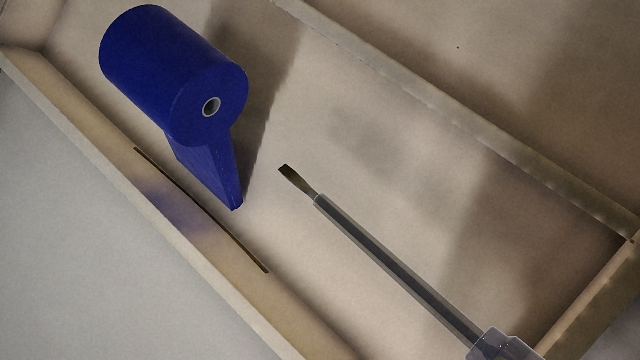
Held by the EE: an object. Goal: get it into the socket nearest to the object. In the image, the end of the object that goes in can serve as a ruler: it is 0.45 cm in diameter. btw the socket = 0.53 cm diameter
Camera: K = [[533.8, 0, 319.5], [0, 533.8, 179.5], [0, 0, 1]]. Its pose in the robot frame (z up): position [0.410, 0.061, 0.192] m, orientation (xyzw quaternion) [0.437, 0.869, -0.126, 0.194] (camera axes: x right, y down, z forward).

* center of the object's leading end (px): [281, 166]
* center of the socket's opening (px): [211, 107]
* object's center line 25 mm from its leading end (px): [346, 224]
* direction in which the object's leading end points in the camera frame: [-0.69, -0.60, 0.42]
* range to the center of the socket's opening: 15.3 cm
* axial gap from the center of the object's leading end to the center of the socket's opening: 25.2 mm
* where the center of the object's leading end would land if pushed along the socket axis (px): [222, 116]
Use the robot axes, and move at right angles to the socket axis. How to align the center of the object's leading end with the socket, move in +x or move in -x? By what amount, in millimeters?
2.0 mm -x
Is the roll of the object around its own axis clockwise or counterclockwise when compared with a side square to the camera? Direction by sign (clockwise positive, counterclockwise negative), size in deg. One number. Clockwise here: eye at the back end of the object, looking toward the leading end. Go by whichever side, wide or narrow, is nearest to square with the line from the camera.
+22
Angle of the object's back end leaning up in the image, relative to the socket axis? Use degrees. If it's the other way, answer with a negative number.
-1
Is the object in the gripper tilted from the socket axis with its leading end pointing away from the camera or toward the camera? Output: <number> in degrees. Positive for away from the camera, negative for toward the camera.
+2
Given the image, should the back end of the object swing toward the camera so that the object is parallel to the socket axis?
no
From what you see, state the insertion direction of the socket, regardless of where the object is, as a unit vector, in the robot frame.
[0.00, -1.00, 0.00]
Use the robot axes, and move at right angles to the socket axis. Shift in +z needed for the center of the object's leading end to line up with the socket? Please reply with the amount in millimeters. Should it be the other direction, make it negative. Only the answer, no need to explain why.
+6.7
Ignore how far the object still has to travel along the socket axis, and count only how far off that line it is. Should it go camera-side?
Yes.
